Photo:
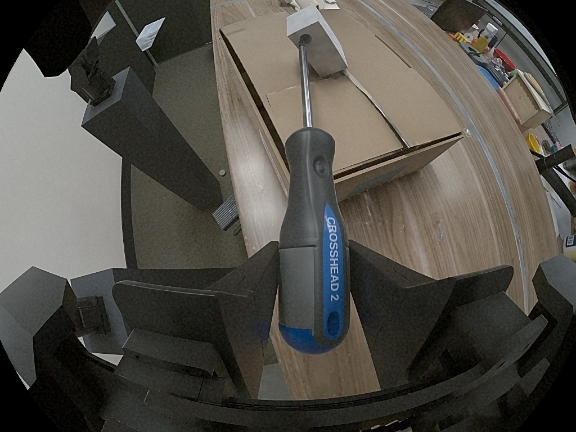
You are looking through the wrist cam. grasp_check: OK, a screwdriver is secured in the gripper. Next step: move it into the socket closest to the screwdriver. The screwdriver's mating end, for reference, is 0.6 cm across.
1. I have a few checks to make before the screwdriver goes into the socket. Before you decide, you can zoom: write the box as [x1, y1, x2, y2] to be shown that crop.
[240, 0, 340, 100]
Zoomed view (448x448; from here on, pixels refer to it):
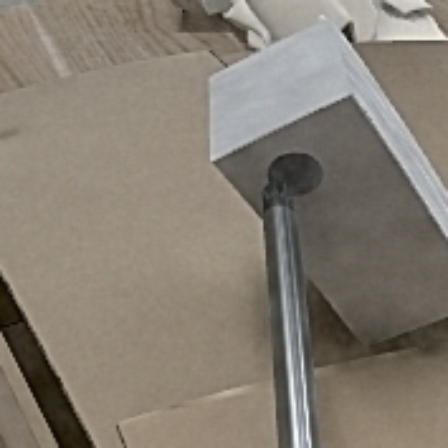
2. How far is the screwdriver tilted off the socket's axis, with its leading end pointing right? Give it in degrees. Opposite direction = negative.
0
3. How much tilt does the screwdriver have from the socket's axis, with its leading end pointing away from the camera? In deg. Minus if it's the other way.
0
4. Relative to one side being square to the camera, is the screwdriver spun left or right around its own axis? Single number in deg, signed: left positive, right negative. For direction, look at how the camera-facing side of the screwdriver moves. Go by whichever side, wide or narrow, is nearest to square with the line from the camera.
+15
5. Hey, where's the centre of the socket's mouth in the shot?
(295, 174)
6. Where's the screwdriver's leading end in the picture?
(276, 181)
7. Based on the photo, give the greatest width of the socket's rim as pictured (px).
56 px
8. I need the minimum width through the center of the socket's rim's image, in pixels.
43 px
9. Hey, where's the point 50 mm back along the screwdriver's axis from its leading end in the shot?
(290, 336)
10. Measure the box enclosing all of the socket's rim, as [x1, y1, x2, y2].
[267, 152, 323, 195]
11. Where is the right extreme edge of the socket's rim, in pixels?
(323, 172)
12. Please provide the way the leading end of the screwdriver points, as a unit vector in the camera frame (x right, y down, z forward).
[-0.01, -0.97, 0.23]
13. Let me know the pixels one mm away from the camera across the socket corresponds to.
4.1
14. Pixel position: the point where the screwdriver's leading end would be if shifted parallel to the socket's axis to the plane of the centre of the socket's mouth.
(275, 174)
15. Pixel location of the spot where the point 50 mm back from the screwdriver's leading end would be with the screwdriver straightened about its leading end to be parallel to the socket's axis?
(291, 338)
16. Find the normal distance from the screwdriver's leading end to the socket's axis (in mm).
4 mm
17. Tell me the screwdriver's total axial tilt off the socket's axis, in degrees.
0°
